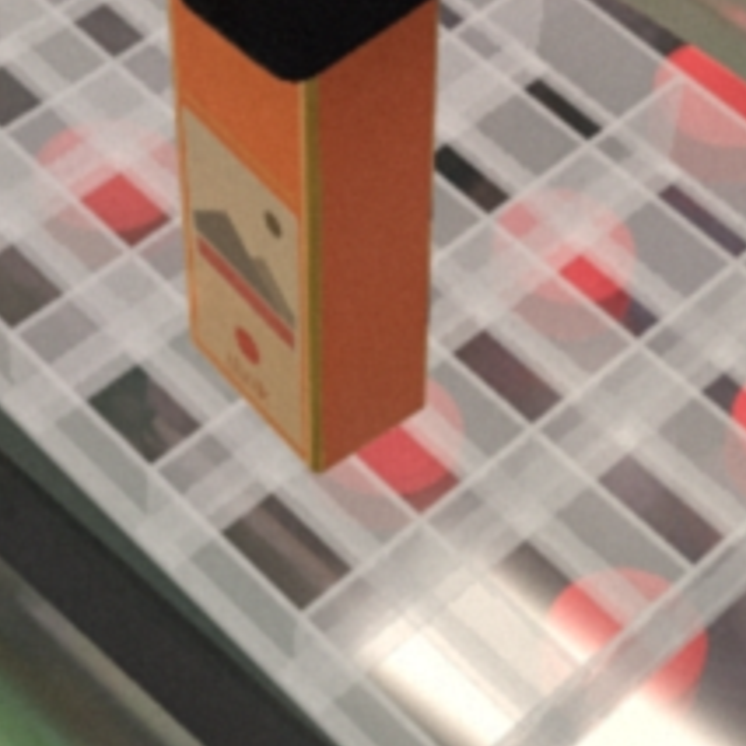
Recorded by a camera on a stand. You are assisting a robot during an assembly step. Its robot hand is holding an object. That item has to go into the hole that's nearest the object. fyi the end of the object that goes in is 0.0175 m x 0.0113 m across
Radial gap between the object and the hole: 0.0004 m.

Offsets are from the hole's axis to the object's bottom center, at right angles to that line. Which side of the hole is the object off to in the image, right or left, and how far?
Right, 1.4 mm
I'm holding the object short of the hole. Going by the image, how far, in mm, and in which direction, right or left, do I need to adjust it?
1.4 mm, left
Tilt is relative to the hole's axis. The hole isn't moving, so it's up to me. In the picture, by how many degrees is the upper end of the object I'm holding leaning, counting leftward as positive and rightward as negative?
2°
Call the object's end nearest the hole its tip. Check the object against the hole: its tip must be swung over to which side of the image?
Left
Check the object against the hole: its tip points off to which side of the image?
Right
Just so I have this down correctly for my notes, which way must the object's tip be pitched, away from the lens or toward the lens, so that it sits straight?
Away
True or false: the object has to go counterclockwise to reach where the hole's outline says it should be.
True.
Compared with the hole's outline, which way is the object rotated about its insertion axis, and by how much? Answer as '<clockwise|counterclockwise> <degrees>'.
clockwise 6
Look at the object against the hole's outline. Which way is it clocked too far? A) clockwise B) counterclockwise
A
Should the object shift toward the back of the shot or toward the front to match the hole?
Toward the back
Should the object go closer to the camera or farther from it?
Farther
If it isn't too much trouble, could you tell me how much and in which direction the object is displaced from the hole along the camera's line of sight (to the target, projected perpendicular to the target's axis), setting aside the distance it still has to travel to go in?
1.6 mm toward the camera
